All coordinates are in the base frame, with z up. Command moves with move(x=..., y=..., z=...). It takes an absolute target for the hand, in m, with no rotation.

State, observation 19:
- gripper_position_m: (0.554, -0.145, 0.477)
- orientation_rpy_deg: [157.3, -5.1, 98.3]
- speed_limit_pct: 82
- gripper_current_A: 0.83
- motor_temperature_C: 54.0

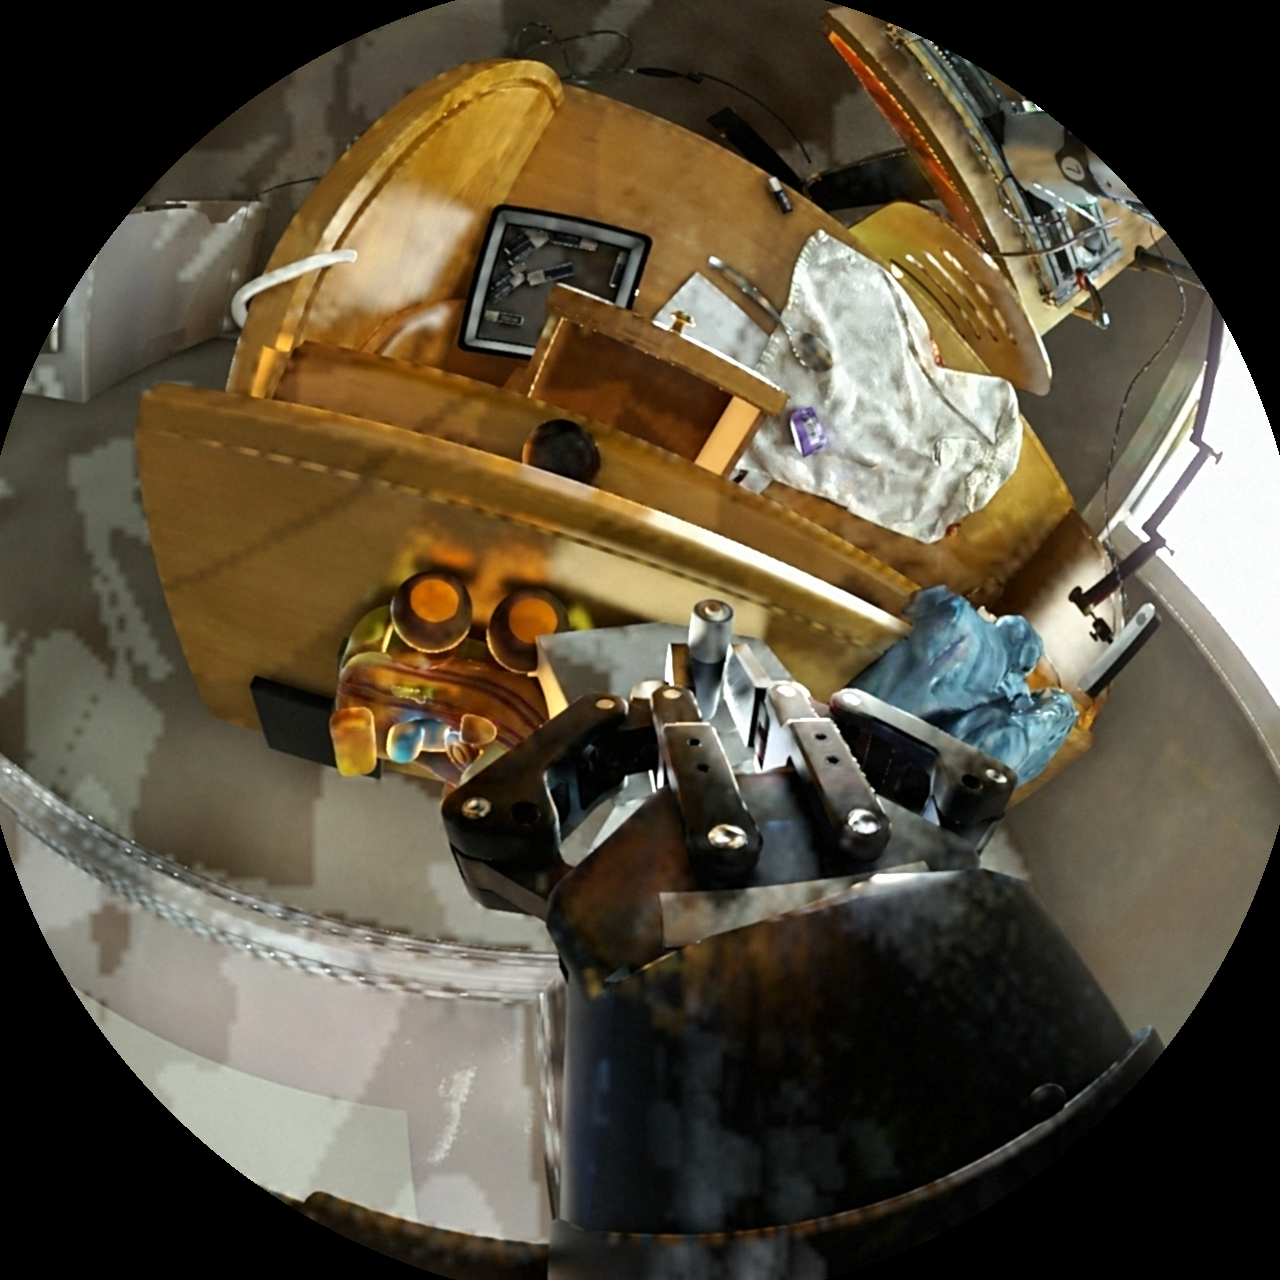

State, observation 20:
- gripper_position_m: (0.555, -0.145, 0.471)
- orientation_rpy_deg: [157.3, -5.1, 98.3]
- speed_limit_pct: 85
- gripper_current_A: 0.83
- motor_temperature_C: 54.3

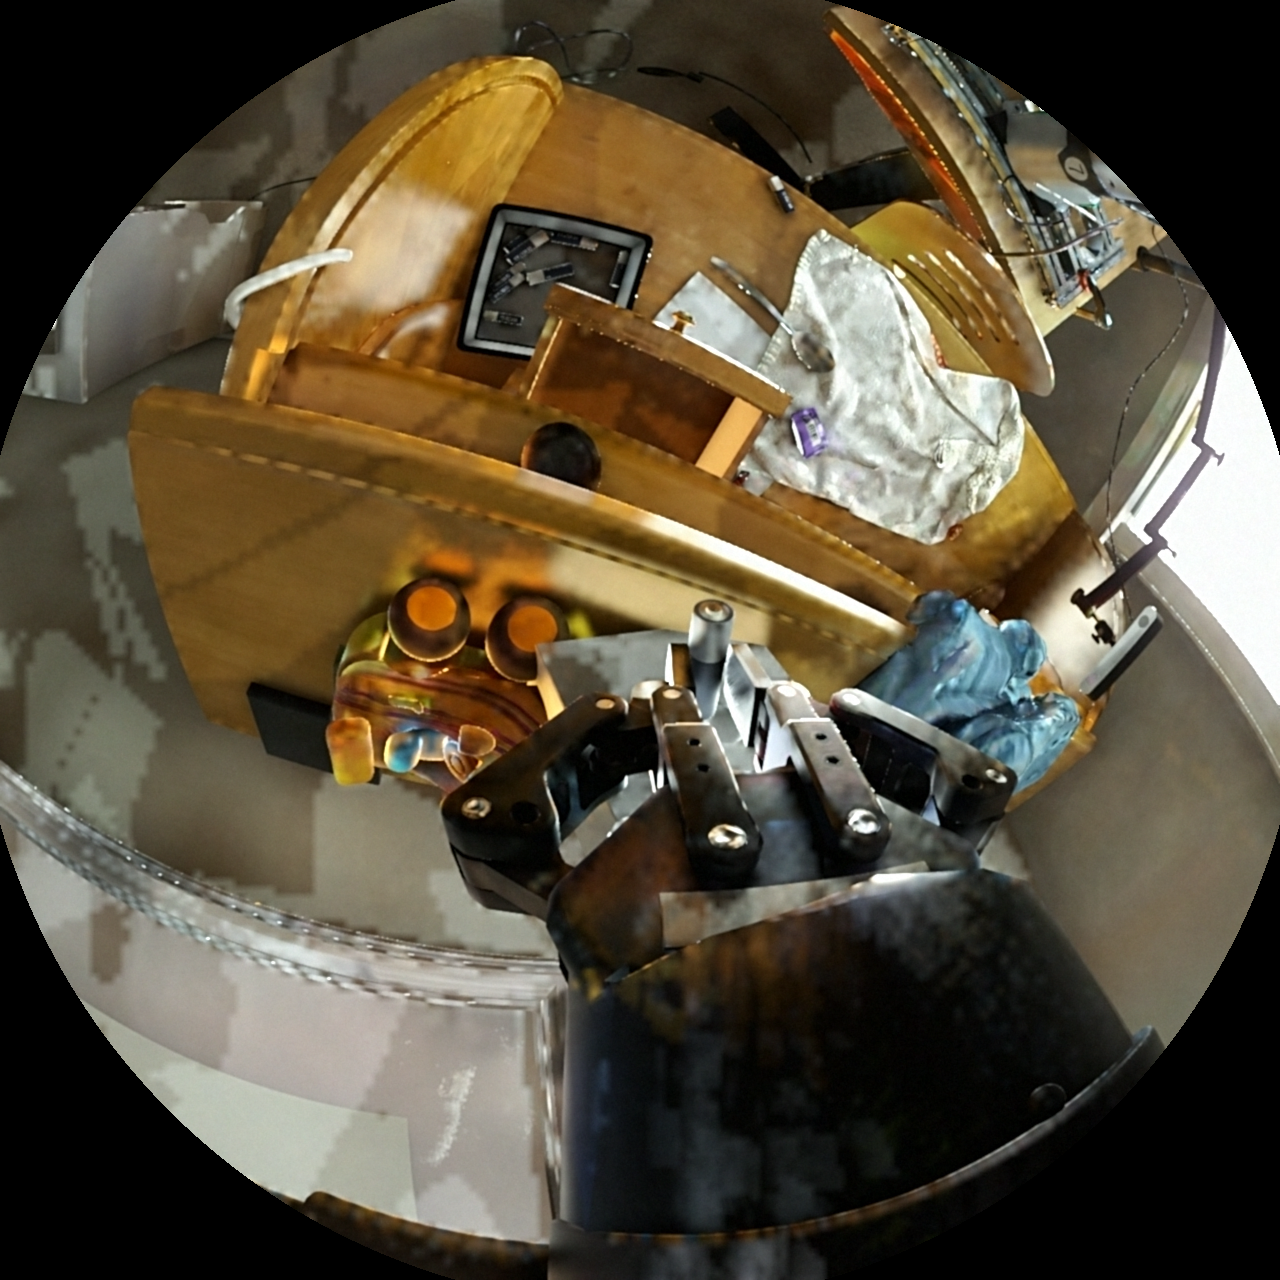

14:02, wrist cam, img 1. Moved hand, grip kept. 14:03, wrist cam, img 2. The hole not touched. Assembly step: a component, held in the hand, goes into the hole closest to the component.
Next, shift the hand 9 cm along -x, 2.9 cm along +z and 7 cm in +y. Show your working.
Now at (0.555, -0.145, 0.471)
Move by (-0.090, 0.070, 0.029)
x: 0.555 - 0.090 = 0.465
y: -0.145 + 0.070 = -0.075
z: 0.471 + 0.029 = 0.500
So: move(x=0.465, y=-0.075, z=0.500)
